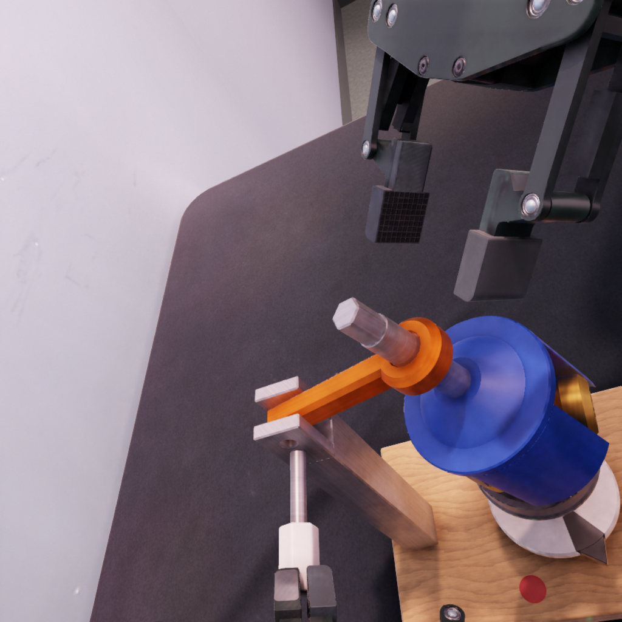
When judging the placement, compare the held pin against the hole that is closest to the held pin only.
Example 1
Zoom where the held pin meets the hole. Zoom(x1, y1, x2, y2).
zoom(230, 410, 350, 530)
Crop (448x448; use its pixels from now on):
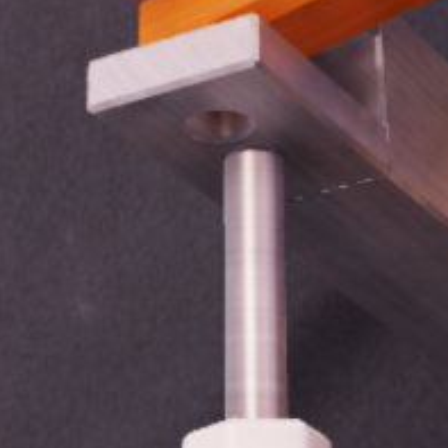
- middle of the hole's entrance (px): [219, 125]
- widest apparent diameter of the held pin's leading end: 58 px
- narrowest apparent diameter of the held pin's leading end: 21 px
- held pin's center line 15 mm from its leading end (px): [255, 297]
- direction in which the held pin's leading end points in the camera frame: [-0.03, -0.82, 0.58]
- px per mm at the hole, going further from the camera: 4.4
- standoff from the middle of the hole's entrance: 1.1 mm
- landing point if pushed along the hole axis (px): [253, 142]

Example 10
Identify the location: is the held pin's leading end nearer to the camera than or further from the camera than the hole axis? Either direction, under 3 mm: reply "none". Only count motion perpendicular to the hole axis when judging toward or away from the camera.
further

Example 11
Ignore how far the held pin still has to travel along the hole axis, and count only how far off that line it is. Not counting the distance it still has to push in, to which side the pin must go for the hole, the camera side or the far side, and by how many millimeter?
To the camera side, 4.1 mm.

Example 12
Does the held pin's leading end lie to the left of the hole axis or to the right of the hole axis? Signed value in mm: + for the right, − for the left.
3.5

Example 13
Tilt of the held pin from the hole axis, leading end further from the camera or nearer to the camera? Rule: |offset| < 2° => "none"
nearer

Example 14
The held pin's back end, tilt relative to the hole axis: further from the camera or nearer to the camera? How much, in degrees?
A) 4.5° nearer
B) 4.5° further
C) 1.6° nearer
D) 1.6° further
B
